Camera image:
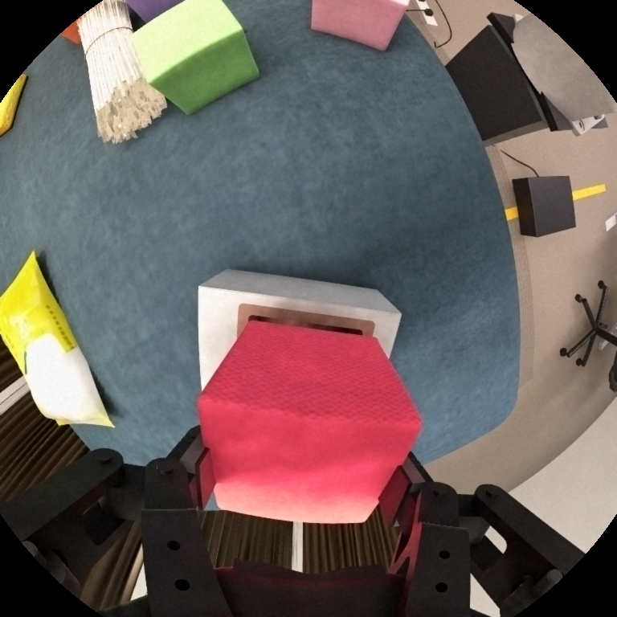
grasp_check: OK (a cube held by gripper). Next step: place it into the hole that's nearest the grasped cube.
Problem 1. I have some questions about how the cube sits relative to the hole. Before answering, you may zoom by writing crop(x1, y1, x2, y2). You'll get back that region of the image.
crop(150, 220, 510, 580)
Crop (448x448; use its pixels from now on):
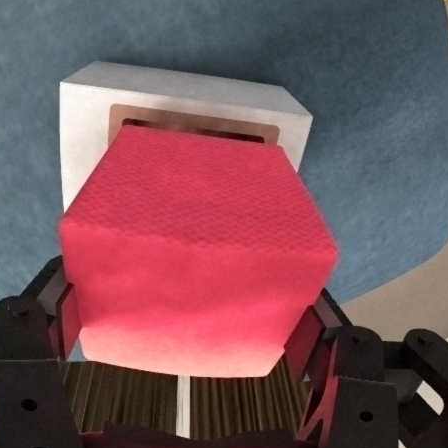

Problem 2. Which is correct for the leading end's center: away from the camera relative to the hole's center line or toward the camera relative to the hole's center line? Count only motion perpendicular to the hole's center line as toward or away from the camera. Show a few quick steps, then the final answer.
Leading end at (193,202), hole at (185,189)
Gap along the axis ≈ 20.0 mm
Pushed straight in, it lands at (193,180)
Its miss has a component of 9.4 px toward the camera
Scale that way ≈ 1.6 px/mm
Offset = 9.4 / 1.6 = 5.9 mm
So: toward

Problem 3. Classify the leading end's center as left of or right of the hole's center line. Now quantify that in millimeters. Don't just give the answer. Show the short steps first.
Leading end at (193,202), hole at (185,189)
Gap along the axis ≈ 20.0 mm
Pushed straight in, it lands at (193,180)
Its miss has a component of 7.7 px right
Scale that way ≈ 1.9 px/mm
Offset = 7.7 / 1.9 = 4.1 mm
So: right, 4.1 mm

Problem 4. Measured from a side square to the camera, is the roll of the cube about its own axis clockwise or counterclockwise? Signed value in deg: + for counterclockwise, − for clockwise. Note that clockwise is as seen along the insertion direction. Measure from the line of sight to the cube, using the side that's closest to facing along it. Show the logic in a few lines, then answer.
Across its leading end, its midline runs from (119,191) to (265,209)
Square to the camera, that would run from (120,198) to (266,203)
So it's rolled about 6° clockwise
So: -6

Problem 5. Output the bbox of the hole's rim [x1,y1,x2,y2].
[117, 117, 266, 244]

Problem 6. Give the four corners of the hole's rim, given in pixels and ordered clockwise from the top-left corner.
(121,117), (266,136), (237,244), (117,230)

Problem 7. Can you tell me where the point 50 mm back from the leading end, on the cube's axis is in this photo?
(190,282)

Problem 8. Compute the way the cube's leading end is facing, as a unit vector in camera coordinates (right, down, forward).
[0.01, -0.30, 0.95]

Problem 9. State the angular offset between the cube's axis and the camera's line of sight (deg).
34 degrees

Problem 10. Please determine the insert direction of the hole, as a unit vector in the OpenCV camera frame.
[-0.01, -0.32, 0.95]

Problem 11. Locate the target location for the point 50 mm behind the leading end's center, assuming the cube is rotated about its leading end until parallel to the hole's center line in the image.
(192,284)
